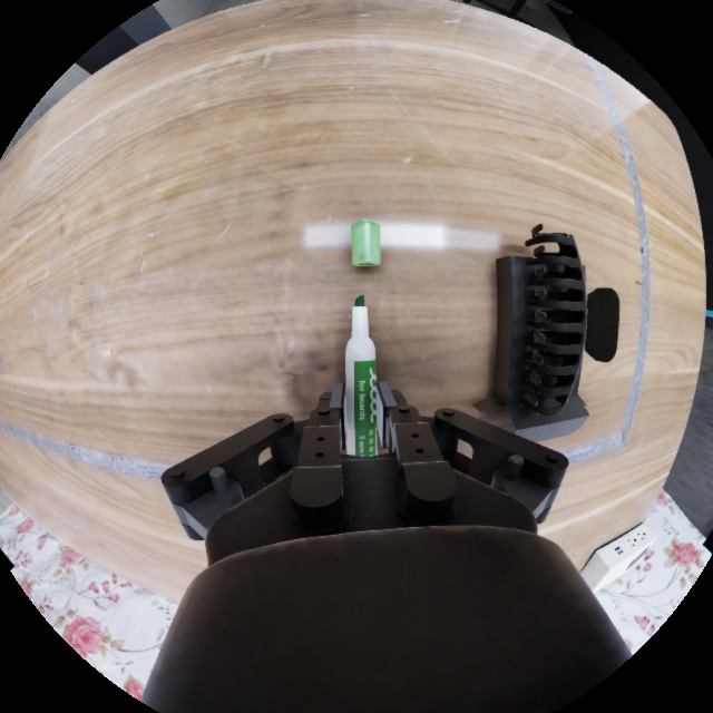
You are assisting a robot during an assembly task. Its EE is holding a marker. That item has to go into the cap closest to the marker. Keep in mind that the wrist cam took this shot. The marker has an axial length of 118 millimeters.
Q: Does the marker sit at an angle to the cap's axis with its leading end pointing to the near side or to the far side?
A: far side
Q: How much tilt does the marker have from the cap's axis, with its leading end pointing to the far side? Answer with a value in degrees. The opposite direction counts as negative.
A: 5
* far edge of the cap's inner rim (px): [366, 265]
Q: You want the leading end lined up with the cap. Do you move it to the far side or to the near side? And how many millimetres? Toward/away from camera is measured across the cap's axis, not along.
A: Can't tell exactly from this view: somewhere between 8.0 mm to the near side and 12.0 mm to the far side. A closer look or another angle would help.
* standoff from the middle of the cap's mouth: 17.4 mm
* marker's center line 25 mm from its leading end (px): [361, 340]
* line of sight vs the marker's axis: 83 degrees
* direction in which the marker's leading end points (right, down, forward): [-0.02, -1.00, -0.10]
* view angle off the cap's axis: 82 degrees
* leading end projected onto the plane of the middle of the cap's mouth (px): [360, 262]
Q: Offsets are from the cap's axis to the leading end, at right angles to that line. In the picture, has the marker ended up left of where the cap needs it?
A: Yes
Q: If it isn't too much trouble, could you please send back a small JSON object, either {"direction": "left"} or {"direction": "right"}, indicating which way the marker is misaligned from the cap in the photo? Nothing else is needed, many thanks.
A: {"direction": "left"}
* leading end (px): [361, 294]
